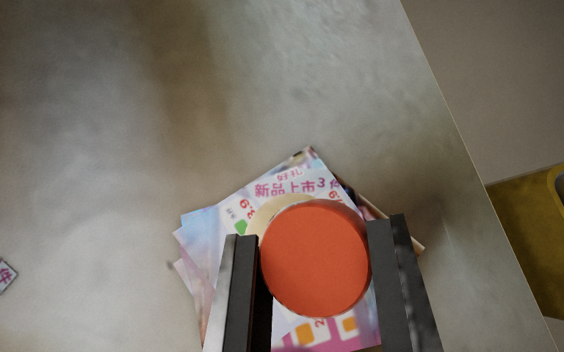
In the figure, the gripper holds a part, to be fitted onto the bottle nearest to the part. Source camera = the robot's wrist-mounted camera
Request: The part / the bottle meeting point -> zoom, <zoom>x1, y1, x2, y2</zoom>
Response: <zoom>250, 150, 420, 320</zoom>
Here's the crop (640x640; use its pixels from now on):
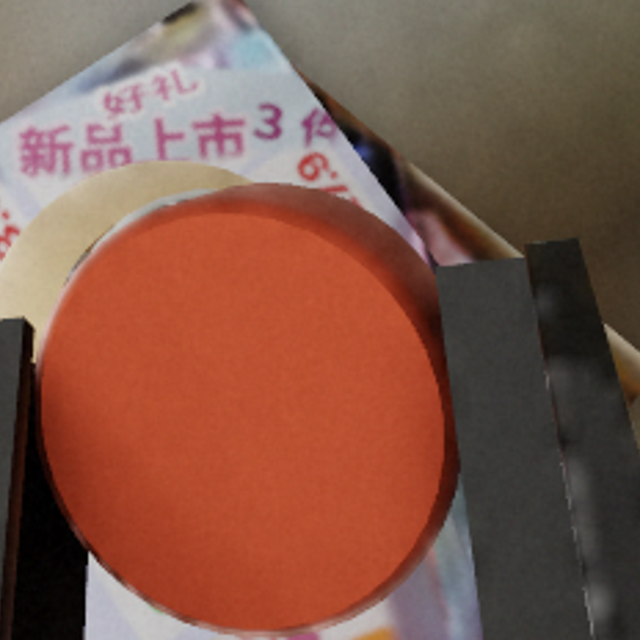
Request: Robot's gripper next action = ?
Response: Swing the part's tail end 22.6° to the right and 12.6° toward the top of the picture, pivoting on its leading end. Shift the part 4 mm to the left and 3 mm toward the top of the picture. Then push it straight on.
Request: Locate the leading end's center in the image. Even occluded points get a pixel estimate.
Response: (272, 371)
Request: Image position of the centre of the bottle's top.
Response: (216, 342)
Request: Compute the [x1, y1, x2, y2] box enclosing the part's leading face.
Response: [96, 183, 468, 560]
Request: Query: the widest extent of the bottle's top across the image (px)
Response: 320 px
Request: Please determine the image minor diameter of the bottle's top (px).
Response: 302 px
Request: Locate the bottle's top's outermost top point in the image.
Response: (213, 187)
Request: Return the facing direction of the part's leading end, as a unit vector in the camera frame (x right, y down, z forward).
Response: [0.31, 0.00, 0.95]
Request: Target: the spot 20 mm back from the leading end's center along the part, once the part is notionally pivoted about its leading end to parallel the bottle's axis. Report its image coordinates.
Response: (318, 370)
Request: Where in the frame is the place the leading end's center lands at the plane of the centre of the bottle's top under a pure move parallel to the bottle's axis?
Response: (252, 371)
